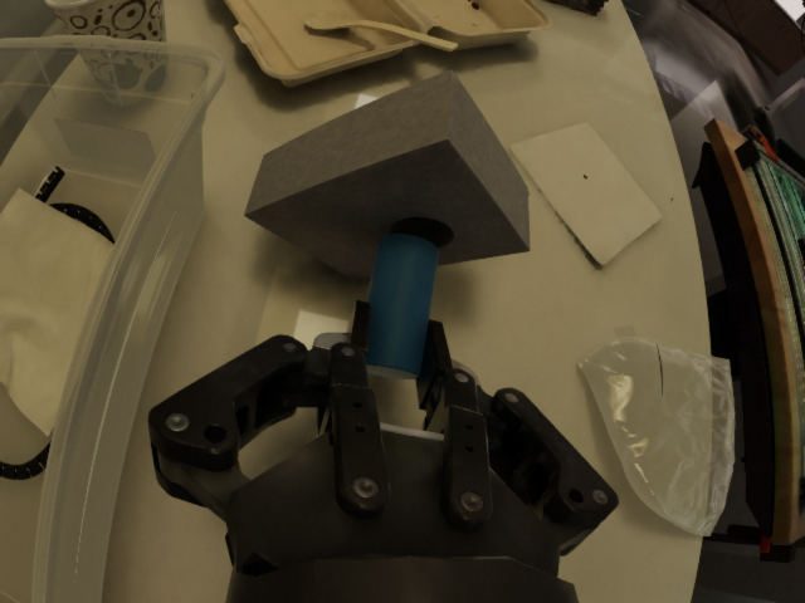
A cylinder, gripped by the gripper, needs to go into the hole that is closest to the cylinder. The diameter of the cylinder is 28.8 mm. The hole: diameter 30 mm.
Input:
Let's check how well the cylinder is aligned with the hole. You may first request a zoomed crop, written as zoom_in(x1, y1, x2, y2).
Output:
zoom_in(280, 150, 550, 420)
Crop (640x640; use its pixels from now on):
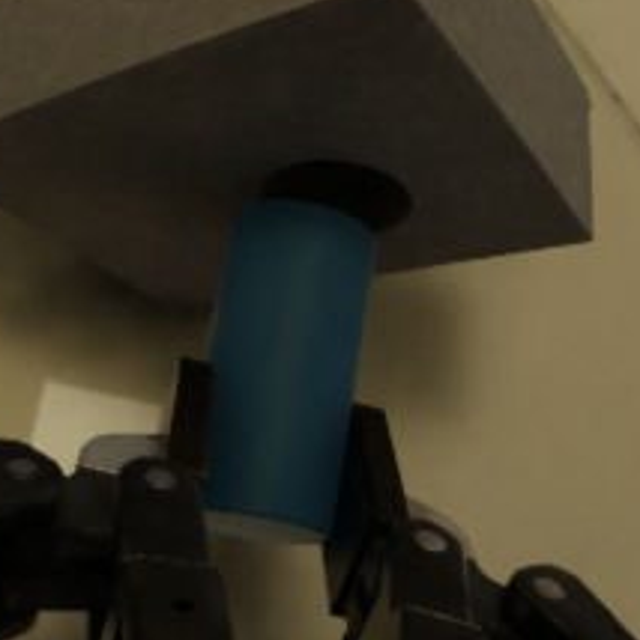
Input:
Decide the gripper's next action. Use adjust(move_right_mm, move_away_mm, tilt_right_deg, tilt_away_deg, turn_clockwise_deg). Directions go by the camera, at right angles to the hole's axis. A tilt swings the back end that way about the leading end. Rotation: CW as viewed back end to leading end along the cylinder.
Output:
adjust(5.4, -3.9, 3, 0, 0)
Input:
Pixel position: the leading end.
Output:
x=304, y=234
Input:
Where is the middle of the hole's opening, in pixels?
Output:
x=336, y=200
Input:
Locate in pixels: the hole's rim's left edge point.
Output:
x=260, y=192
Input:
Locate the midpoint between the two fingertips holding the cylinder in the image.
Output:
x=269, y=427
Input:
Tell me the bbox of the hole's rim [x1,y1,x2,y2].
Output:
[260, 160, 412, 234]
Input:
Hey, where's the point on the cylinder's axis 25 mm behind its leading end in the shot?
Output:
x=284, y=352
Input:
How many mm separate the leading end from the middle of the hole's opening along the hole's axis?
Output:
6 mm
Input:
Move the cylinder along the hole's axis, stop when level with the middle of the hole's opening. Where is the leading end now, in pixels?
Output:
x=307, y=206
